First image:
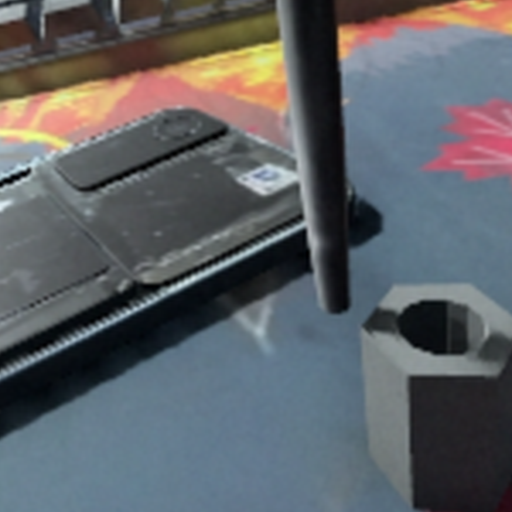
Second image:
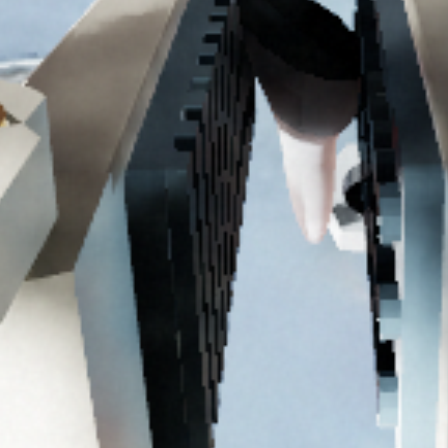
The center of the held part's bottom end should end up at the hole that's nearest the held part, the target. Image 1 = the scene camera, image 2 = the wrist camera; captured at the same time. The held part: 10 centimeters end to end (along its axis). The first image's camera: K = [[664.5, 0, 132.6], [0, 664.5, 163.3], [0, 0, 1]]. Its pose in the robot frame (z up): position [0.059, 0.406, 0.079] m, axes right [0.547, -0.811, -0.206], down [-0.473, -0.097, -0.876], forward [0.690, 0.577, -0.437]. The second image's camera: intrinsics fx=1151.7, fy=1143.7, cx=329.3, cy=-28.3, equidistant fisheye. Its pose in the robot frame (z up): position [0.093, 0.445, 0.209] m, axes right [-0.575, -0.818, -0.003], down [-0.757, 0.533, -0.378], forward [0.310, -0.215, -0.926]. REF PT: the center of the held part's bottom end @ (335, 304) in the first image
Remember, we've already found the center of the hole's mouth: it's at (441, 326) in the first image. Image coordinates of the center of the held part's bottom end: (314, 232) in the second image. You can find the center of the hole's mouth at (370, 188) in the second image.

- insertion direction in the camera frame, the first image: [0.21, 0.88, 0.44]
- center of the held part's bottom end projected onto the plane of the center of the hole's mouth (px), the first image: (335, 307)
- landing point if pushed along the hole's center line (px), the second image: (314, 232)

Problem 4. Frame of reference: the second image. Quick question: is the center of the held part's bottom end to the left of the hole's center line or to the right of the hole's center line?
left
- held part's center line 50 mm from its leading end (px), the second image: (310, 167)
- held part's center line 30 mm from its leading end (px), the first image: (312, 70)

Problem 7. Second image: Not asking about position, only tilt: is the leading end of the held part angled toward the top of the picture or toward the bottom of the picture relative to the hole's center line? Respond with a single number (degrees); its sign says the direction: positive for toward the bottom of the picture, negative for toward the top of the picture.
-0.3
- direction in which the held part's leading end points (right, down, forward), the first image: [0.21, 0.87, 0.44]

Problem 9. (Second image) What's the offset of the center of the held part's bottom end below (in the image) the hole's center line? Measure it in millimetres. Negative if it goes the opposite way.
7.3

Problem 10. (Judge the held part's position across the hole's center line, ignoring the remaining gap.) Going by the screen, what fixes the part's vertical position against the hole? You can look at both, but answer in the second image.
Bring it higher

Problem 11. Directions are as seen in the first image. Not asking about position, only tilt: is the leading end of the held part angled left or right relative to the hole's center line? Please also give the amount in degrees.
0.0°
